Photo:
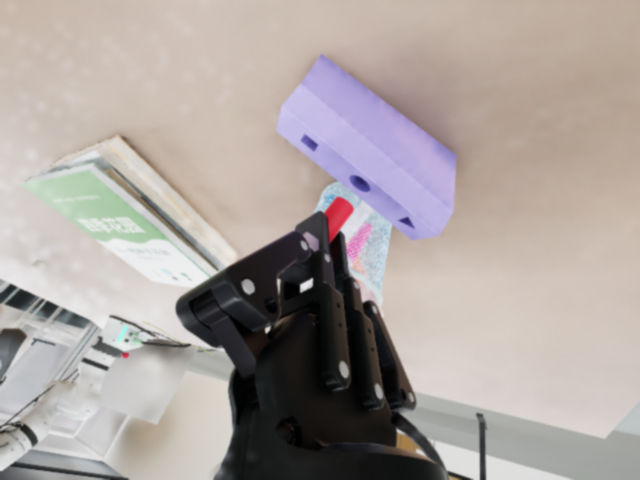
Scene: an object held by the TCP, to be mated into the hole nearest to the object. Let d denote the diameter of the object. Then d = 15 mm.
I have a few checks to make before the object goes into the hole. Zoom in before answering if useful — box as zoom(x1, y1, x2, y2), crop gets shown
zoom(310, 150, 410, 250)
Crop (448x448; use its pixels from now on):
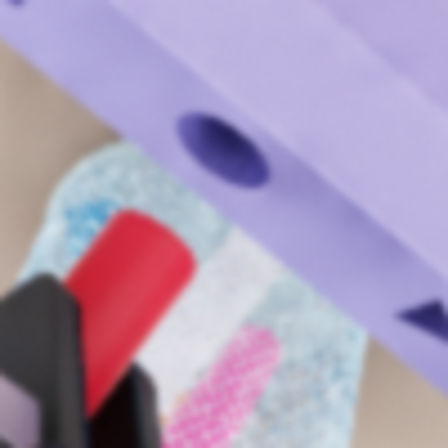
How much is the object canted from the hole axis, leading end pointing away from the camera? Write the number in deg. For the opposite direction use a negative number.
-3
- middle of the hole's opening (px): x=222, y=151
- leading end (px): x=158, y=238
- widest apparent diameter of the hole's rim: 108 px
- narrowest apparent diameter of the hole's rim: 50 px
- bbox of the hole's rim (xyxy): [176, 113, 270, 188]
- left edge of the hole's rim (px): x=177, y=119
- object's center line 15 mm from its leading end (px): x=99, y=317
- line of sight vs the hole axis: 63 degrees
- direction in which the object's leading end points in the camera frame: [0.59, -0.79, 0.19]
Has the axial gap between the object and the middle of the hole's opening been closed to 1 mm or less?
no
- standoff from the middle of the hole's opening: 18 mm
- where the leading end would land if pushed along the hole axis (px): x=223, y=146
